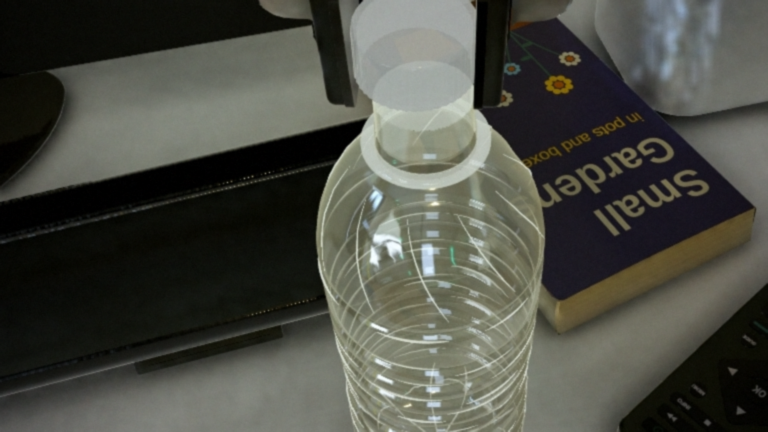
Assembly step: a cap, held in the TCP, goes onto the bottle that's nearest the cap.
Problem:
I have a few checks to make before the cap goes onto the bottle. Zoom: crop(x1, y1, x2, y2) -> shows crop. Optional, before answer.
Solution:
crop(340, 0, 530, 190)
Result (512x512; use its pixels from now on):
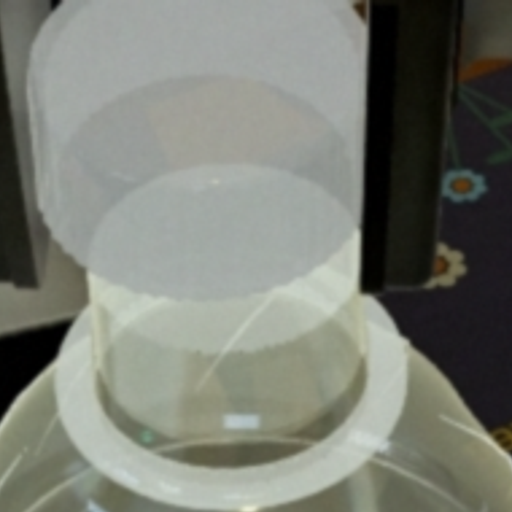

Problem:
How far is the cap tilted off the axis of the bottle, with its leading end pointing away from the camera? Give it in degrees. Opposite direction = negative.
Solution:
+4

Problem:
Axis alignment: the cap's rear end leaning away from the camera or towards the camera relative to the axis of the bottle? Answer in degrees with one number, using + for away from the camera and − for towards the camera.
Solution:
-4

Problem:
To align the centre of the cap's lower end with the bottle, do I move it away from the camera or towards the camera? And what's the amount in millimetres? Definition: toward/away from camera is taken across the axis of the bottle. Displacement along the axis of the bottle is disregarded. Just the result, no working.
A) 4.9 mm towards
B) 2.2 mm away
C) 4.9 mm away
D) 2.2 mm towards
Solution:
A

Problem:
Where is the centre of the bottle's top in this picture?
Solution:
[224, 254]

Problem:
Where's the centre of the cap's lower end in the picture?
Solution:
[204, 177]

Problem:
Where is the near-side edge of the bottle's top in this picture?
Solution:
[230, 354]

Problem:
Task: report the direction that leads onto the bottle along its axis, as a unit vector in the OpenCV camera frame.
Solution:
[0.07, 0.63, 0.77]

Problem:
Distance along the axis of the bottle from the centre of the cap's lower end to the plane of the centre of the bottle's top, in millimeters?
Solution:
4.6 mm

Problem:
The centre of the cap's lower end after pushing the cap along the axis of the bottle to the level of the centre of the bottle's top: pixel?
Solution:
[206, 217]

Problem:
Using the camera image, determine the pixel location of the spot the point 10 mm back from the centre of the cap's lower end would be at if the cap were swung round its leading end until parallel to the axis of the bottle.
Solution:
[199, 85]

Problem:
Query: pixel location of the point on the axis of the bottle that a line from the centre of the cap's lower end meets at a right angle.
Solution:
[223, 214]

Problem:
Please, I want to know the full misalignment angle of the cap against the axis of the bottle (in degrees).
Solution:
4
